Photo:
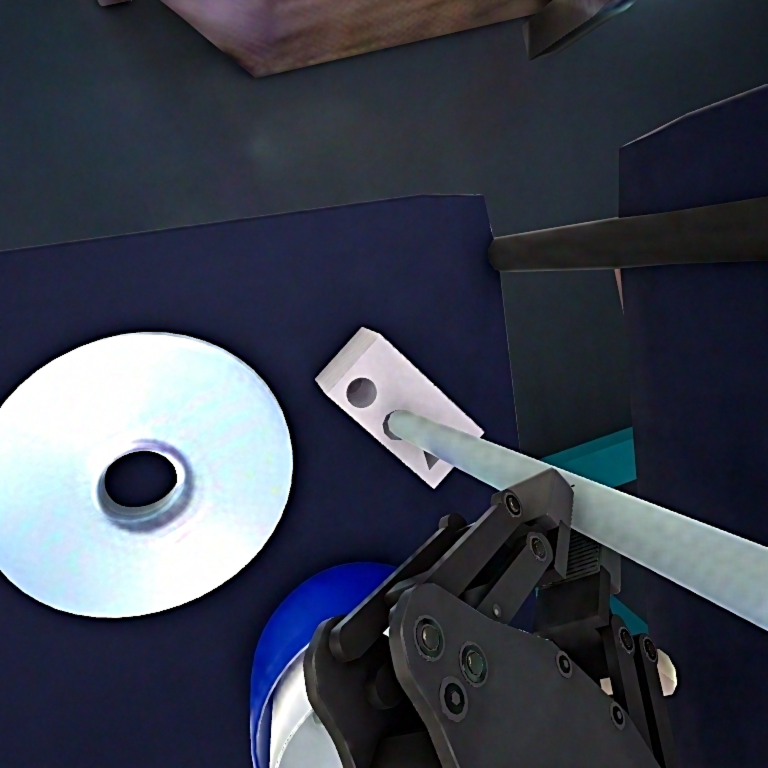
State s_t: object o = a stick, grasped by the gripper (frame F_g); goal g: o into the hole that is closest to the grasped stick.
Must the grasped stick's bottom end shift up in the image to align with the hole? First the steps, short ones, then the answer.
Leading end at (400, 422), hole at (397, 425)
Gap along the axis ≈ 6.7 mm
Pushed straight in, it lands at (397, 419)
Its miss has a component of 5.5 px up in the image
Scale that way ≈ 2.03 px/mm
Offset = 5.5 / 2.03 = 2.7 mm
=> no

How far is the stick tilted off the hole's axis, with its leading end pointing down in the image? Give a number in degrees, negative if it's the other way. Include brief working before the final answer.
Leading end at (400, 422)
50 mm back along its center line: (439, 440)
If it were straight, that would be at (430, 449)
The difference has a component of 8.8 px up in the image
At about 2.45 px/mm, that's 8.8 / 2.45 = 3.6 mm
Its rear end leans asin(3.6 / 50) = 4° that way, so its leading end points down in the image
=> +4

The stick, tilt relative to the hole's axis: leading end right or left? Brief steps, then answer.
Leading end at (400, 422)
50 mm back along its center line: (439, 440)
If it were straight, that would be at (430, 449)
The difference has a component of 9.2 px right
At about 2.42 px/mm, that's 9.2 / 2.42 = 3.8 mm
Its rear end leans asin(3.8 / 50) = 4° that way, so its leading end points left
=> left

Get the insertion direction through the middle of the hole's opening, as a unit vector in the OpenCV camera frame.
[-0.21, -0.16, 0.96]

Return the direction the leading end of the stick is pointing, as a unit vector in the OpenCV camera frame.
[-0.29, -0.08, 0.95]

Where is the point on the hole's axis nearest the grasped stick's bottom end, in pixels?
(401, 428)
